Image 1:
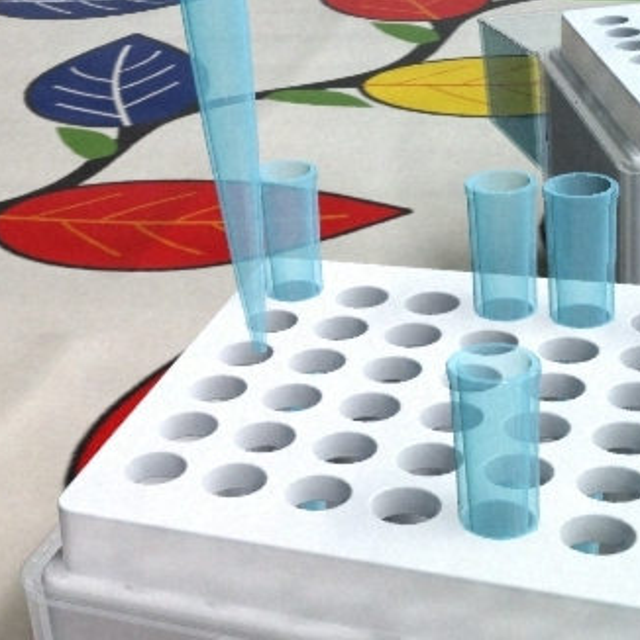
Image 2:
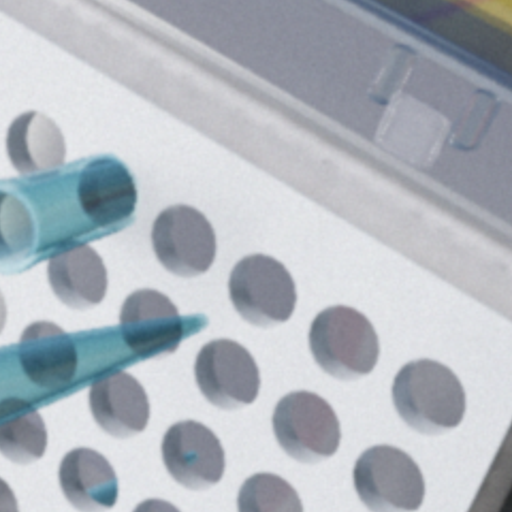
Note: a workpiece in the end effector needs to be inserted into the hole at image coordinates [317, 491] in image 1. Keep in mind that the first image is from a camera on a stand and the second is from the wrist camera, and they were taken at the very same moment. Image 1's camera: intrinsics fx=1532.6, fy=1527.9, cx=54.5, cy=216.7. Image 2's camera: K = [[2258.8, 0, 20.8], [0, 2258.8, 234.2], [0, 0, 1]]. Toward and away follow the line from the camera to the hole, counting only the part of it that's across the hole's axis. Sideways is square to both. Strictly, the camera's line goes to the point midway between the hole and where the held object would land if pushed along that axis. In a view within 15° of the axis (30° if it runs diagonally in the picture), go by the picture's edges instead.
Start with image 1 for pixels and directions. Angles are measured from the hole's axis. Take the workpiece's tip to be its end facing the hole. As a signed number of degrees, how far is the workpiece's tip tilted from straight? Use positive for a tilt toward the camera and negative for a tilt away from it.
-4.1°
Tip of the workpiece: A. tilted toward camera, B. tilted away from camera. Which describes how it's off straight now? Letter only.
B
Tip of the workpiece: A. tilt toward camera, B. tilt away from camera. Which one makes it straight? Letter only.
A
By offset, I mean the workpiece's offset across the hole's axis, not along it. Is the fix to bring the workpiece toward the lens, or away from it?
Away from the lens, 2.4 mm.
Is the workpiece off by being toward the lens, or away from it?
Toward the lens, 2.4 mm.
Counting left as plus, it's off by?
5.2 mm
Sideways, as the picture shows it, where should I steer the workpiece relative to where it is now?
Further right
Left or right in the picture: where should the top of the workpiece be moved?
Right
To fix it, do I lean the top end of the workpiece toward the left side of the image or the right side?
Right side
